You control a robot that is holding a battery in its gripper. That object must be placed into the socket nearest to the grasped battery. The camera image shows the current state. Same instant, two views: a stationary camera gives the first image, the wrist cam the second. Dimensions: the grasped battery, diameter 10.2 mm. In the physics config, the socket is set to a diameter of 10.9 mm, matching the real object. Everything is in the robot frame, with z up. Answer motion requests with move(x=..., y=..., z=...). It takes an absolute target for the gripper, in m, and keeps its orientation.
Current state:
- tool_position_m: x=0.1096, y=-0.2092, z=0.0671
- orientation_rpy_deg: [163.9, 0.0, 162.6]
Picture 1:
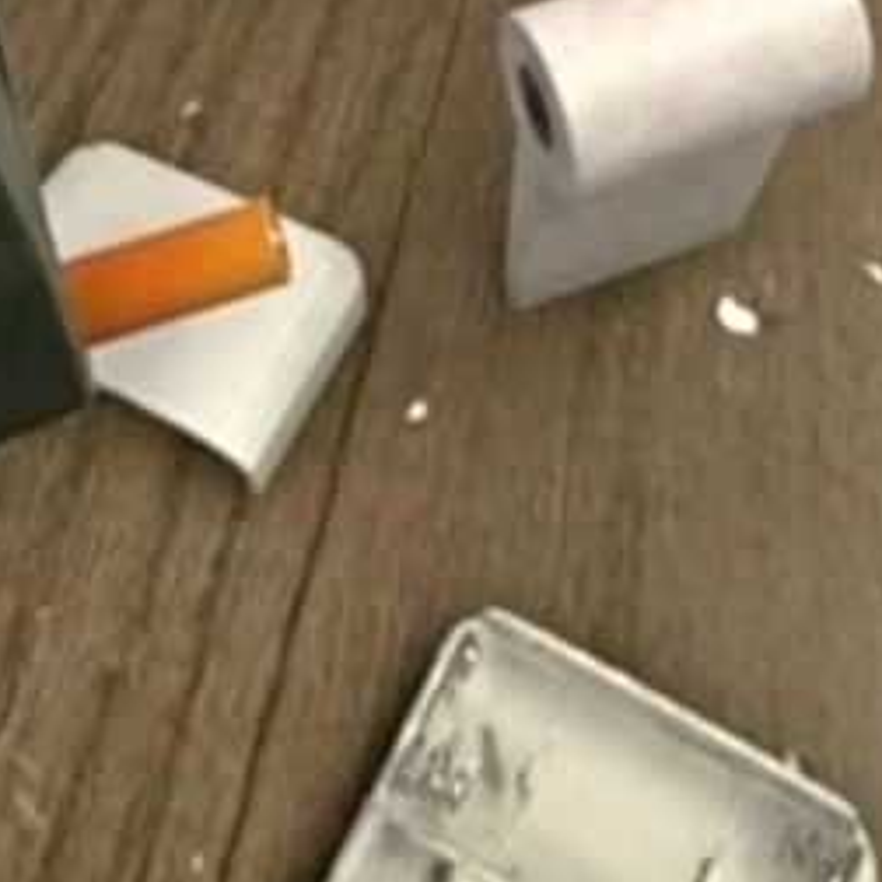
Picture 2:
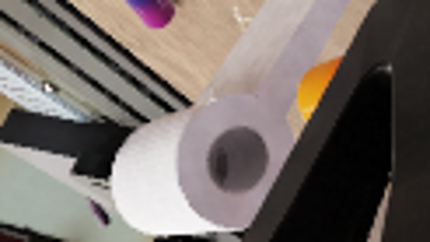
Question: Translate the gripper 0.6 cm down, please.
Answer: move(x=0.1096, y=-0.2092, z=0.0611)
